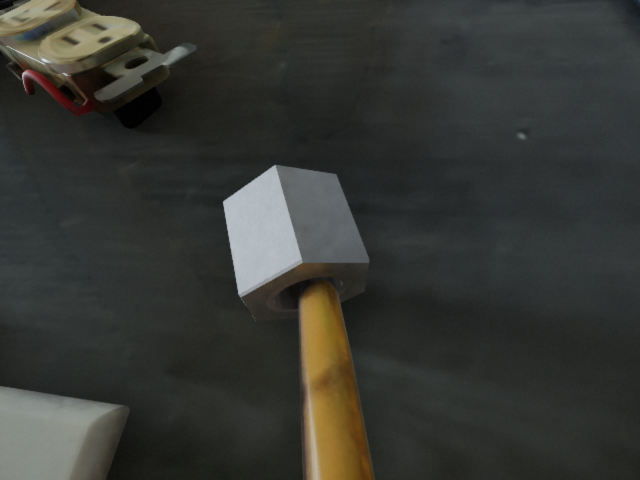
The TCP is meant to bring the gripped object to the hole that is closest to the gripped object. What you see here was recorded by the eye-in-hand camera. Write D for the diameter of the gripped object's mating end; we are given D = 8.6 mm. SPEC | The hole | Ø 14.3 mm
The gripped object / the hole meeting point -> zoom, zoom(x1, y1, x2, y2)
zoom(170, 240, 410, 480)
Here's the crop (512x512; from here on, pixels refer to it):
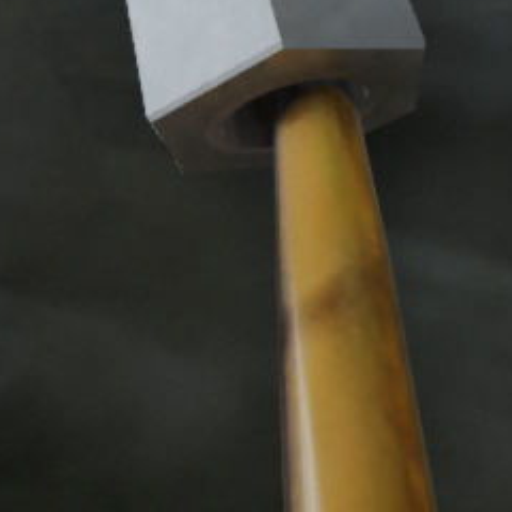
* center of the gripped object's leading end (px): (315, 107)
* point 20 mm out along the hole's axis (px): (356, 335)
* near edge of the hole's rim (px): (286, 85)

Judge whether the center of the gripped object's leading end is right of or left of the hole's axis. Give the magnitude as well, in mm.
1.9 mm right
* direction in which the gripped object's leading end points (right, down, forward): [-0.09, -0.66, 0.74]
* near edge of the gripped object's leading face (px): (310, 80)
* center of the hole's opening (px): (296, 115)
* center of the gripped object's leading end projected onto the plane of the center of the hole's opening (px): (311, 95)
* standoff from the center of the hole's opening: 1.3 mm

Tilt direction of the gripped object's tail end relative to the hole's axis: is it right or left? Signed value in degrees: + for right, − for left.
-7.9

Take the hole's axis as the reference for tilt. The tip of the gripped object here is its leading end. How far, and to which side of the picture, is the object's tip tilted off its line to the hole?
7.9° to the right

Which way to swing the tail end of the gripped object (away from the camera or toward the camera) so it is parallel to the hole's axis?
away

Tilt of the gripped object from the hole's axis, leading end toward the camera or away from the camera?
away

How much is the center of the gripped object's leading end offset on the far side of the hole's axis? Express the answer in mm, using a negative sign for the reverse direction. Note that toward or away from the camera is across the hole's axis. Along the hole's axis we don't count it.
-3.7

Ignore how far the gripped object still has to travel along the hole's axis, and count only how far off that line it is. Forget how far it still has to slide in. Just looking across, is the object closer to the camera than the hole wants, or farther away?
closer
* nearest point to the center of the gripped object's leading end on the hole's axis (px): (299, 128)
